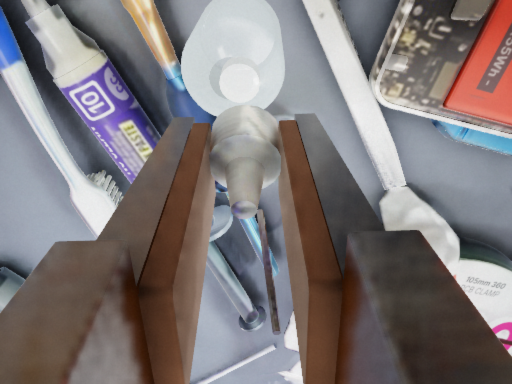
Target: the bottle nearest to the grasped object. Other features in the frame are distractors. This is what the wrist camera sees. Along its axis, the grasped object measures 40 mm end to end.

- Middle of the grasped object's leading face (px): x=245, y=134
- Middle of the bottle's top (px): x=239, y=83
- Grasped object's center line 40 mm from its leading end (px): x=240, y=328
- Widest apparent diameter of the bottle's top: 41 px
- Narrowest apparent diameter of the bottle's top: 39 px
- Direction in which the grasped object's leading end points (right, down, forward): [0.00, -0.69, 0.72]
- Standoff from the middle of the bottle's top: 26.9 mm
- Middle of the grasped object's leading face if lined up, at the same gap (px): x=234, y=132
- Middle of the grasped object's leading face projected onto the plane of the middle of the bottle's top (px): x=248, y=85
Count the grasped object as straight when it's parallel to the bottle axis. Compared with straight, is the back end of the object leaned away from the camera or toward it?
Away from the camera
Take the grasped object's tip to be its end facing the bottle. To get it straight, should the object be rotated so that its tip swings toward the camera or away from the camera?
Away from the camera
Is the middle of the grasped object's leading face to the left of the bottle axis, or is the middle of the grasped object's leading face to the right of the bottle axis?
Right
